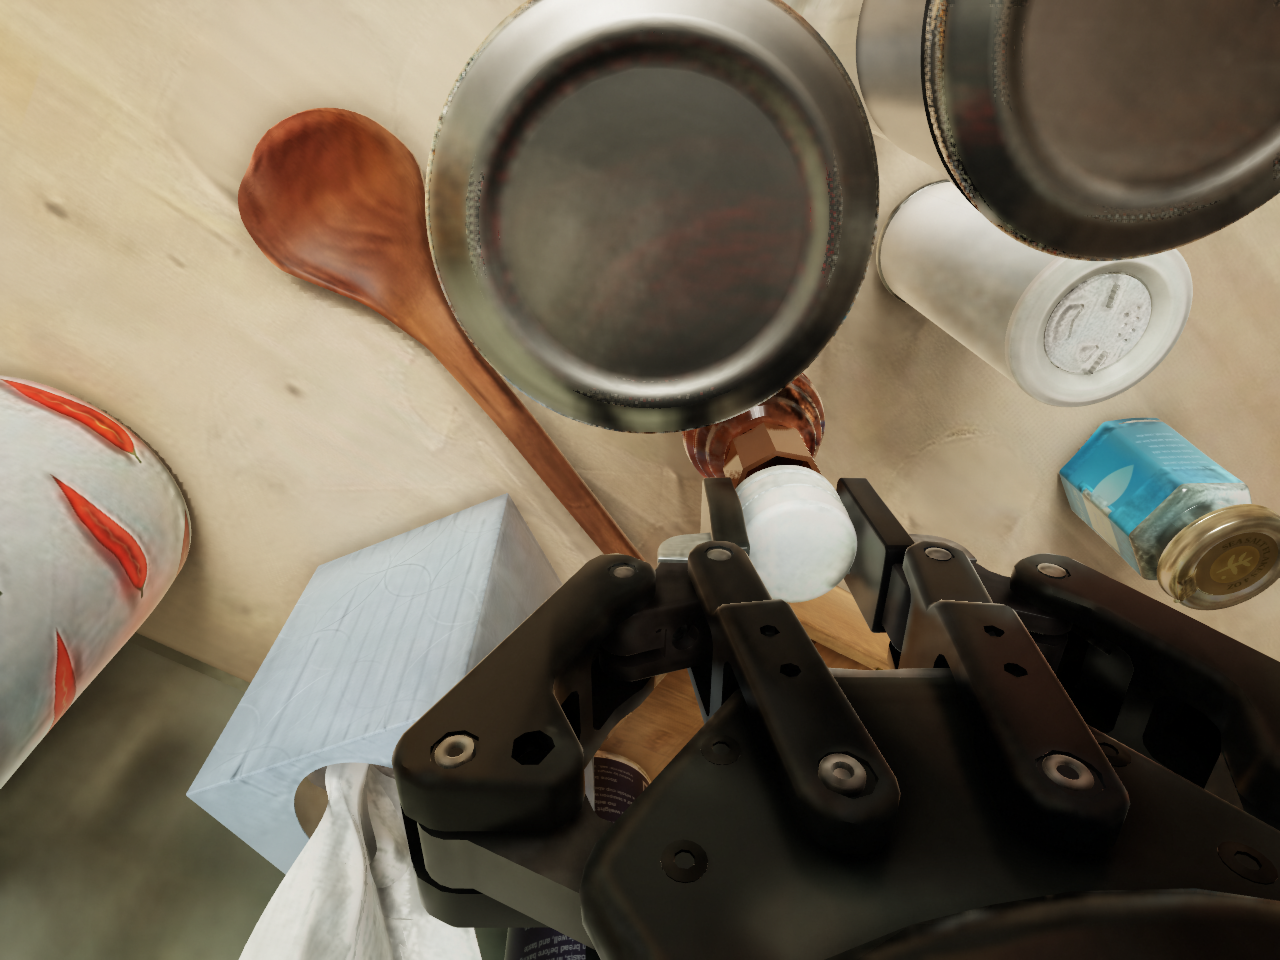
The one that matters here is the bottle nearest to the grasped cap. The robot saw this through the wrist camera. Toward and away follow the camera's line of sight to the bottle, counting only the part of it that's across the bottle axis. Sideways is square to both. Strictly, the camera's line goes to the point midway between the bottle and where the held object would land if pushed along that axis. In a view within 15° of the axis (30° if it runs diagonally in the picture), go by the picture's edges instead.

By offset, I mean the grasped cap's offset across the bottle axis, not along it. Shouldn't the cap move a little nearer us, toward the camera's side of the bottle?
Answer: Yes

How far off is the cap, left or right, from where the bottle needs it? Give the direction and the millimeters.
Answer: 2 mm left

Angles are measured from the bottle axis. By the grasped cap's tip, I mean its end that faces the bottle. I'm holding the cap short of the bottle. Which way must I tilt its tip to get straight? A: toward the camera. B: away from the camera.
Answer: A

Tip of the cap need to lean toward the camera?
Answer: Yes
